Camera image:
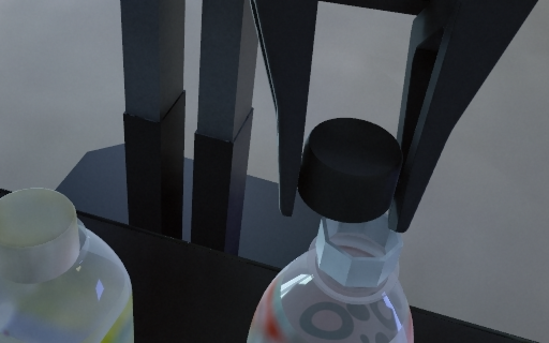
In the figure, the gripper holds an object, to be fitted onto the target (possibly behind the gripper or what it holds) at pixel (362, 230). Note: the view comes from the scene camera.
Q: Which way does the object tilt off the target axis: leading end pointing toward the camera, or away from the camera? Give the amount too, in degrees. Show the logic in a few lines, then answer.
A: If it were straight, the object would be seen about 49° from end-on
It's seen about 53° from end-on
Its rear end leans 53 - 49 = 4° away from the camera, so its leading end points toward the camera
Final answer: toward, 4 deg
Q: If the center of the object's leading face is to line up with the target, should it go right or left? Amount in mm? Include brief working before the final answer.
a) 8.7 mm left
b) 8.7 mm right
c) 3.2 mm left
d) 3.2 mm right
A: Leading end at (344, 188), target at (362, 230)
Gap along the axis ≈ 15.6 mm
Pushed straight on, it lands at (336, 223)
Its miss has a component of 27.1 px left
Scale that way ≈ 3.1 px/mm
Offset = 27.1 / 3.1 = 8.7 mm
Final answer: b
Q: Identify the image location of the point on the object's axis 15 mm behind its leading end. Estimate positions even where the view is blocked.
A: (353, 148)
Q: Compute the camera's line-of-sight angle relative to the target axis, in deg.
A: 46 deg
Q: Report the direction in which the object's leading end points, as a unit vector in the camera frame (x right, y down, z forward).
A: [-0.12, 0.79, 0.60]
